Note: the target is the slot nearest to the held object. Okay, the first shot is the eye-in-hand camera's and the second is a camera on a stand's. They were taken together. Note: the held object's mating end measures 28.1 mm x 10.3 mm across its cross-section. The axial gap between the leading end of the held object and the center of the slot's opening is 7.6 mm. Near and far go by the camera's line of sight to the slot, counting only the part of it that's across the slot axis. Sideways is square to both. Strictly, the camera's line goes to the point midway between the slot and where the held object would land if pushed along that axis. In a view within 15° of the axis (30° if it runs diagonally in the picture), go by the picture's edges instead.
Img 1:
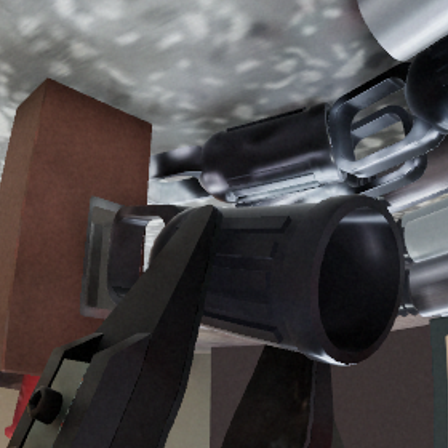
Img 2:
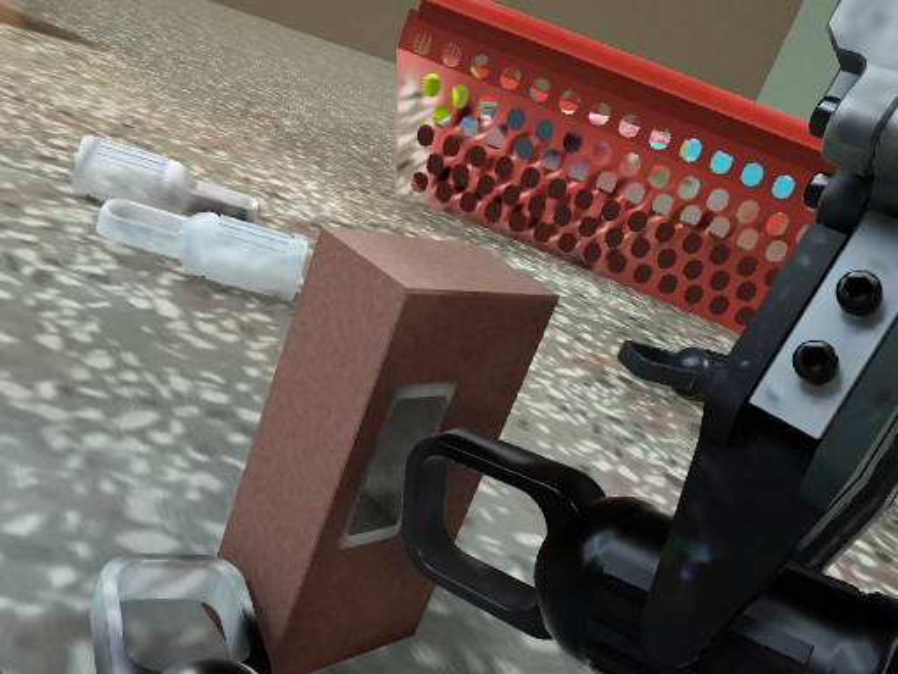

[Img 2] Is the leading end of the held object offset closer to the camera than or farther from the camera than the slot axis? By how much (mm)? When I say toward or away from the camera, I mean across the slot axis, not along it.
0 mm

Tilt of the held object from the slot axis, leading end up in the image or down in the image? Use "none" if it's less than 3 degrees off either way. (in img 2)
Down

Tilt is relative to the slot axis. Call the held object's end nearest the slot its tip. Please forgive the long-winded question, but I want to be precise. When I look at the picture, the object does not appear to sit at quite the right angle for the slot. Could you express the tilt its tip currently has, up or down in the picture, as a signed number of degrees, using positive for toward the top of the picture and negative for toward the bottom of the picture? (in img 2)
-14°

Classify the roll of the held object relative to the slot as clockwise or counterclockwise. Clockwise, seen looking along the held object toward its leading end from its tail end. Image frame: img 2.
Counterclockwise

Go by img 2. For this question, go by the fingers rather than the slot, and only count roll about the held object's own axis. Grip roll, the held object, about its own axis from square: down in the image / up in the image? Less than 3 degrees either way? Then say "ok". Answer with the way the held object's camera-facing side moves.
Down

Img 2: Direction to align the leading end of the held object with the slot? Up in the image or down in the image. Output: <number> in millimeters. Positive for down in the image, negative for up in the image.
0

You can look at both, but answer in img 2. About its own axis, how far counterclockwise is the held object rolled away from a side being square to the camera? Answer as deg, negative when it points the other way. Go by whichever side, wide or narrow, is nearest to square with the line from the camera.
32

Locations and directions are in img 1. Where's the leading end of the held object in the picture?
[122, 254]

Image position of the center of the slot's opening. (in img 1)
[107, 258]

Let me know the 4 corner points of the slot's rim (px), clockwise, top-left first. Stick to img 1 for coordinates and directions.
[93, 205], [129, 216], [123, 311], [83, 305]

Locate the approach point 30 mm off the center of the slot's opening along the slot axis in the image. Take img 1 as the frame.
[170, 242]

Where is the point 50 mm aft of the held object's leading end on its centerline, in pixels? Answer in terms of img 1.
[235, 272]

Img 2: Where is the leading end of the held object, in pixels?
[419, 490]

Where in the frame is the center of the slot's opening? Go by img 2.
[396, 466]

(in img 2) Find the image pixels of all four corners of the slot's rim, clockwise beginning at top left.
[397, 399], [448, 395], [396, 525], [345, 537]

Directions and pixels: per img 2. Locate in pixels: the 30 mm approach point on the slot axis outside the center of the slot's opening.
[501, 563]

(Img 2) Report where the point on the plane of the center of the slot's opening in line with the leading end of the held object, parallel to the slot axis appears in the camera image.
[395, 467]

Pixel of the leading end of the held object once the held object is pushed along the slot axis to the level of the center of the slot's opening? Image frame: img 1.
[108, 258]
